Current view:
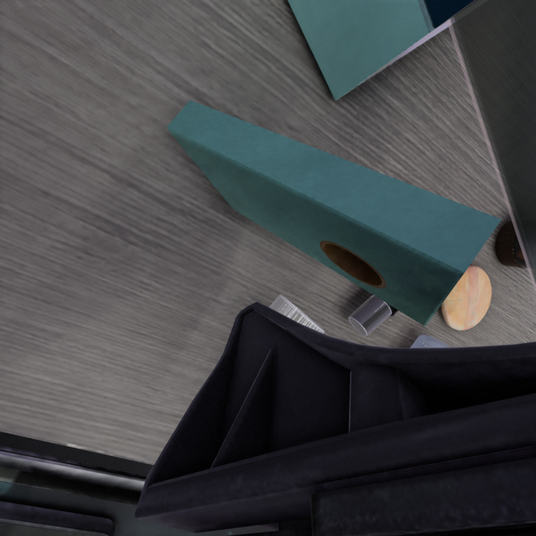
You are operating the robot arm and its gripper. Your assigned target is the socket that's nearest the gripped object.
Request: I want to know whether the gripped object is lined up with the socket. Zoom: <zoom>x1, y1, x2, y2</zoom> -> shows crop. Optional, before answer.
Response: <zoom>240, 190, 400, 350</zoom>
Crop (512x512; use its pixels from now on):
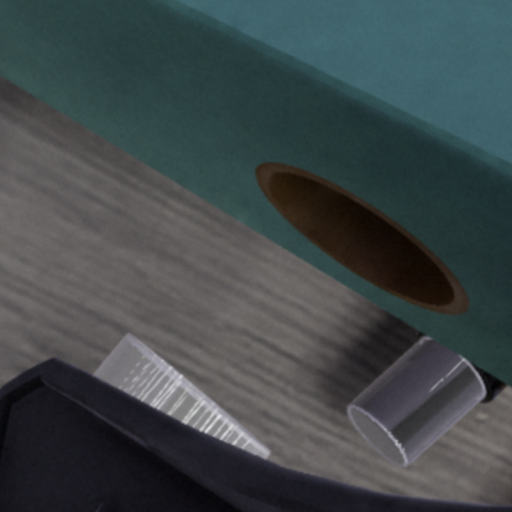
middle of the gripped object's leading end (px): (198, 390)
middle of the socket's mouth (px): (356, 239)
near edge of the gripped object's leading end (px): (196, 390)
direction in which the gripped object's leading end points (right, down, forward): [0.64, -0.77, 0.02]
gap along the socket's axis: 28 mm
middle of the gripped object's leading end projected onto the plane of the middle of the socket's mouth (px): (317, 232)
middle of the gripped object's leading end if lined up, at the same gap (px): (229, 410)
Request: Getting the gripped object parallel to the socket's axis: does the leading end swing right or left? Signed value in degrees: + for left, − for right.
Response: 3
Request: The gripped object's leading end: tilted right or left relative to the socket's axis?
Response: right
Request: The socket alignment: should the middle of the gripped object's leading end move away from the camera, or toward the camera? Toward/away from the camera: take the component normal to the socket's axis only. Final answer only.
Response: toward
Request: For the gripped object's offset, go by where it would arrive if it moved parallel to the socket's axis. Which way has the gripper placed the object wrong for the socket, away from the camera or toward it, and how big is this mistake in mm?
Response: Away from the camera, 9 mm.
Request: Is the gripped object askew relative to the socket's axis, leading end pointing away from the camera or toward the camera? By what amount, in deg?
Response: toward, 3°
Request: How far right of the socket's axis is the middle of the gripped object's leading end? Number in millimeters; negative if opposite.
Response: -5
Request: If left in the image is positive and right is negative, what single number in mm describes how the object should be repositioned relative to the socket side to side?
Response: -5 mm
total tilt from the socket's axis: 4°
